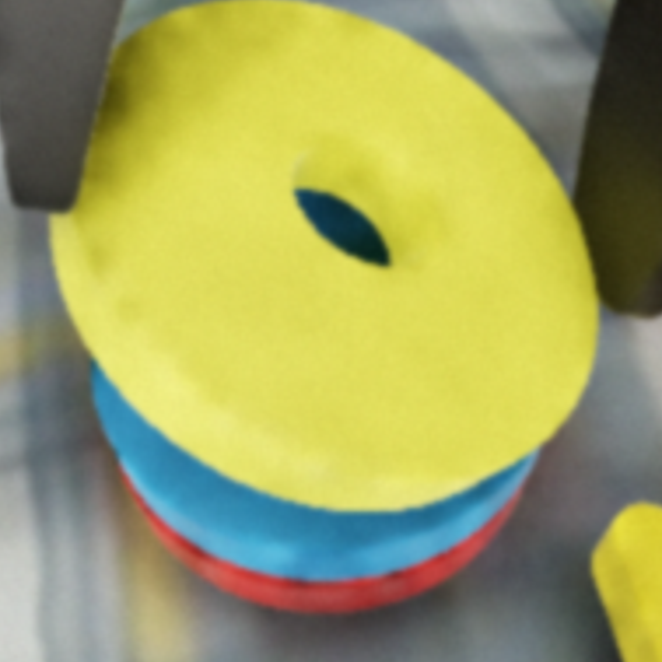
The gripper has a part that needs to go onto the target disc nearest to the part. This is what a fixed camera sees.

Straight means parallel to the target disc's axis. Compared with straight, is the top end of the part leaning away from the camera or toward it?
Toward

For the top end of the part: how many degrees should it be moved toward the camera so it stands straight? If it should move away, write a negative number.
-7.5°

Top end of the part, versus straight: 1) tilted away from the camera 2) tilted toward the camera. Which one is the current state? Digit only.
2

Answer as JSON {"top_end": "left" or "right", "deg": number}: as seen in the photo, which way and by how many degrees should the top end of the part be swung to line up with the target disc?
{"top_end": "left", "deg": 26.2}

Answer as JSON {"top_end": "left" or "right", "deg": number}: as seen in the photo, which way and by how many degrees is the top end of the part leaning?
{"top_end": "right", "deg": 26.2}

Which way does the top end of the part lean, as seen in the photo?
Right

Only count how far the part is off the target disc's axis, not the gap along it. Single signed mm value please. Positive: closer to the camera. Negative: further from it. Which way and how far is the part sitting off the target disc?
1
